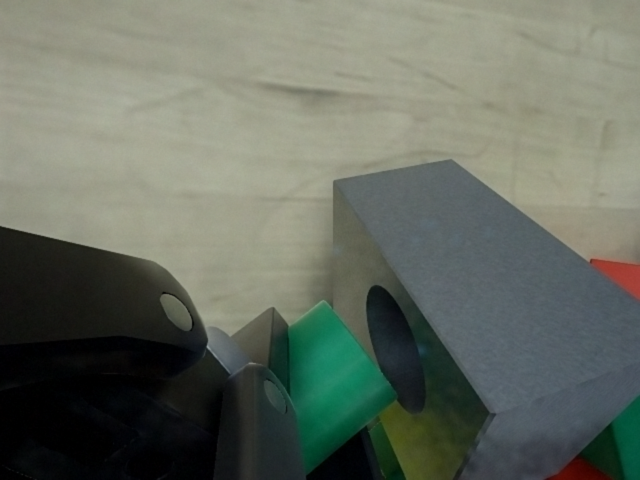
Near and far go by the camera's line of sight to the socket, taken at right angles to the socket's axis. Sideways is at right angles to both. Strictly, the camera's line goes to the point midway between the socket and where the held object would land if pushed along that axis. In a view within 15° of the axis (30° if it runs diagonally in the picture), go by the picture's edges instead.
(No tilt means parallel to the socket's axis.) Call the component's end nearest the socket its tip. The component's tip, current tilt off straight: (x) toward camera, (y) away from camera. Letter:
x
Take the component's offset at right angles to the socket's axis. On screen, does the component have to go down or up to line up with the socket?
Down
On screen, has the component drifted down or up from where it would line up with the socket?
Up
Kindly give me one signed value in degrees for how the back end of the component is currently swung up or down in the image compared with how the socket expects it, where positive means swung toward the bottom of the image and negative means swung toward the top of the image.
+22°
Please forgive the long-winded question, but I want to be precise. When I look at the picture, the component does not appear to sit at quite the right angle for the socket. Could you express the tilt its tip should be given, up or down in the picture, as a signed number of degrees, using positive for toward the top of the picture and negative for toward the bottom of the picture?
-22°
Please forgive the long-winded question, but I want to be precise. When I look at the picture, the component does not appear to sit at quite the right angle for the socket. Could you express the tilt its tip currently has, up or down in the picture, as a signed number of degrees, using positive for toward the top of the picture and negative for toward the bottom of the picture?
+22°
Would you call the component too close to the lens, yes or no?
No
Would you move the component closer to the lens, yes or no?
Yes
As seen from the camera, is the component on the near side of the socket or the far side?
far
